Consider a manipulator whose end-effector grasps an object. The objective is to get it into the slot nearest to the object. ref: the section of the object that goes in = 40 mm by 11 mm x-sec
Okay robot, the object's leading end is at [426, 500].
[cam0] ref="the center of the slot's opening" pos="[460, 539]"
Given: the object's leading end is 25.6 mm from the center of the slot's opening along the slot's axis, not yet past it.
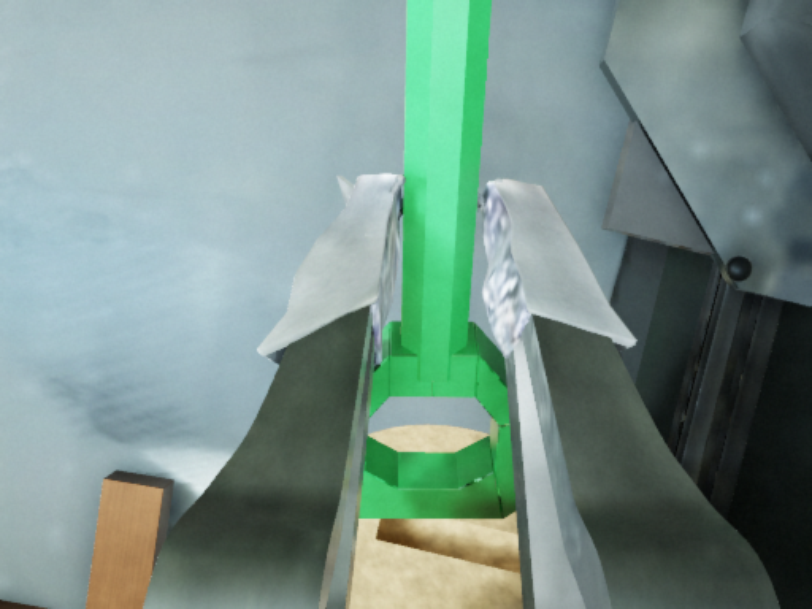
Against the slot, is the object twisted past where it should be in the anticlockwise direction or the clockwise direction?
anticlockwise

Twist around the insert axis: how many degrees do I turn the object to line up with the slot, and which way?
9.0°, clockwise

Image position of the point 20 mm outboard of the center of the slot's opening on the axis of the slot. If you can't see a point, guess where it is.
[478, 483]

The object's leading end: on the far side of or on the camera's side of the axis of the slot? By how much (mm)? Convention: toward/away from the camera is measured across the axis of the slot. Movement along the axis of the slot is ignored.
15 mm to the camera's side

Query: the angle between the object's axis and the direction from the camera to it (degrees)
43.1

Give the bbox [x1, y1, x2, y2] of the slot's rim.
[375, 503, 542, 578]

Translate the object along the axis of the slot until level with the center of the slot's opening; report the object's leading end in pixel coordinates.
[405, 575]

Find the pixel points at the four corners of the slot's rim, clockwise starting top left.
[383, 503], [542, 540], [541, 578], [375, 539]

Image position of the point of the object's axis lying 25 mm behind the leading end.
[430, 411]

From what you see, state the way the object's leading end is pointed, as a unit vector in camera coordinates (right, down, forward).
[-0.02, 0.83, 0.55]
